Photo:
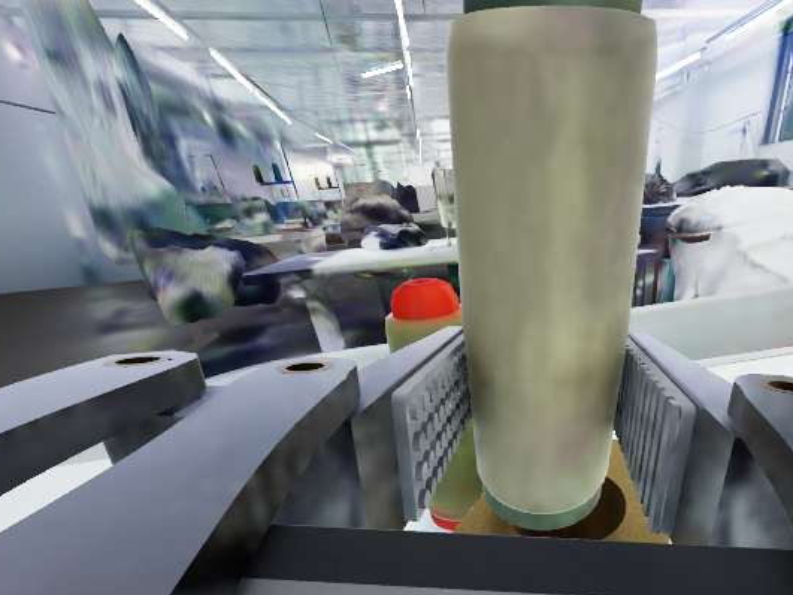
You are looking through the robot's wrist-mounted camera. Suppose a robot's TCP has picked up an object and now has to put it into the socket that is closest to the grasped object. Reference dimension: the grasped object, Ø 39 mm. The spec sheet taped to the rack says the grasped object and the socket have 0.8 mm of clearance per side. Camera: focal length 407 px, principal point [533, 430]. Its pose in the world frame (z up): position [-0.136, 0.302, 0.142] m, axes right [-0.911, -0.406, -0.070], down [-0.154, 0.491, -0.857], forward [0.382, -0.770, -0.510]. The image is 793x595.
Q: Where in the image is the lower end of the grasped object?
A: [541, 481]

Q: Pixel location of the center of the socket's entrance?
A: [564, 501]

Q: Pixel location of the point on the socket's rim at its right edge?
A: [625, 498]

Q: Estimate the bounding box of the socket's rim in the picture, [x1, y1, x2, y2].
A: [504, 466, 626, 547]

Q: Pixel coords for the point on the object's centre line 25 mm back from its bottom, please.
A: [543, 419]

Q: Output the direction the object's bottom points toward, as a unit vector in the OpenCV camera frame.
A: [0.00, 0.76, 0.65]

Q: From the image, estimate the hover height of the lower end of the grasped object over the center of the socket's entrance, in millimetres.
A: 11.4

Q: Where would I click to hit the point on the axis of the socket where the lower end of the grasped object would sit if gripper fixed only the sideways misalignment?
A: [563, 474]

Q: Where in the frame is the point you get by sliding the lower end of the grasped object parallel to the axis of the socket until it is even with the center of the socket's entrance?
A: [543, 508]

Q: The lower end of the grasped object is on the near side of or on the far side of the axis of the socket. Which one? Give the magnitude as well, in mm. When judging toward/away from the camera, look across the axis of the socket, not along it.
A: 2.9 mm to the near side

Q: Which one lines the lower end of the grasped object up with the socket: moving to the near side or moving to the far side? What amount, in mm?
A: 2.9 mm to the far side

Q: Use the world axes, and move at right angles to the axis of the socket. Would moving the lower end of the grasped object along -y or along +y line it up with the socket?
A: -y

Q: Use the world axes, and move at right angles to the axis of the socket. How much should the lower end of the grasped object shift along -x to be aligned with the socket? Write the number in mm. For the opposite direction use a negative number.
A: 5.2

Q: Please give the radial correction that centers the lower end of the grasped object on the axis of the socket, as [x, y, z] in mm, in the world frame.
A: [-5.2, -5.4, 0.0]

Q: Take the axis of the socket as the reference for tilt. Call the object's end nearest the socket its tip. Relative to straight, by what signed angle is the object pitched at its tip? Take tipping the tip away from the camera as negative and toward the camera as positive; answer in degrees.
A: -10°

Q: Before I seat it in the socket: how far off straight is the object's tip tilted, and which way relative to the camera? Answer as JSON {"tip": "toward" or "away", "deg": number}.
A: {"tip": "away", "deg": 10}

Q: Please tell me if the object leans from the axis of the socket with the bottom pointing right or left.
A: left

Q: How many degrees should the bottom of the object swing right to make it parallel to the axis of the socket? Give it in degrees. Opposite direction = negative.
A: 4

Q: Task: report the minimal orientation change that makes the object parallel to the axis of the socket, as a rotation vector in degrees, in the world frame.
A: [7, 8, 0]
